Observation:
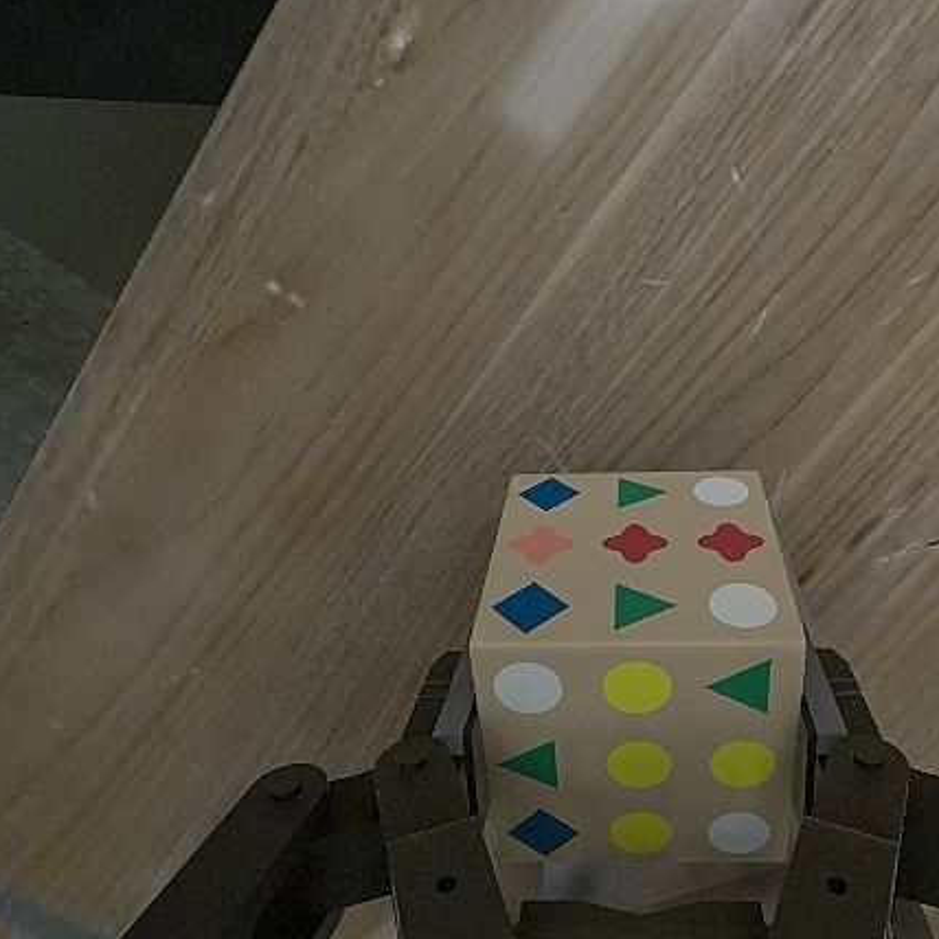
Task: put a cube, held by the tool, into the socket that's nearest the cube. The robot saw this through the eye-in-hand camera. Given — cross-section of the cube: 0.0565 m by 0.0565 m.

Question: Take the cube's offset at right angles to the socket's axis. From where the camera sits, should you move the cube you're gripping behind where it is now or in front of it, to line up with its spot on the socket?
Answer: Behind
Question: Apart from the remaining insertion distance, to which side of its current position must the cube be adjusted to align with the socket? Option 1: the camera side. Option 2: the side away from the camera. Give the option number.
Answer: 2
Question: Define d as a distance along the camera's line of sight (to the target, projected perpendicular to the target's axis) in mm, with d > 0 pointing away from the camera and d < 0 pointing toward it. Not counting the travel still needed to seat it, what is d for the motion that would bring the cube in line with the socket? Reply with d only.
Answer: 4
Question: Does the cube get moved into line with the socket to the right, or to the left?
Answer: right
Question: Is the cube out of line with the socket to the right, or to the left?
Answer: left
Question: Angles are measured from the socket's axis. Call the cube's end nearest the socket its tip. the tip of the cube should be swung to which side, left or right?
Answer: right
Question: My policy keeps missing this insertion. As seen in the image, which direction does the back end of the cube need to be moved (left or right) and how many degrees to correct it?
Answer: Left, 17.4 degrees
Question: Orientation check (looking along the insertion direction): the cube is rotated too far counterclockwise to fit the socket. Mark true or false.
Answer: False
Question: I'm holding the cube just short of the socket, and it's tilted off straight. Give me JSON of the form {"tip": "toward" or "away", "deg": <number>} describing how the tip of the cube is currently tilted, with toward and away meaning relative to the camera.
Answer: {"tip": "away", "deg": 12.8}
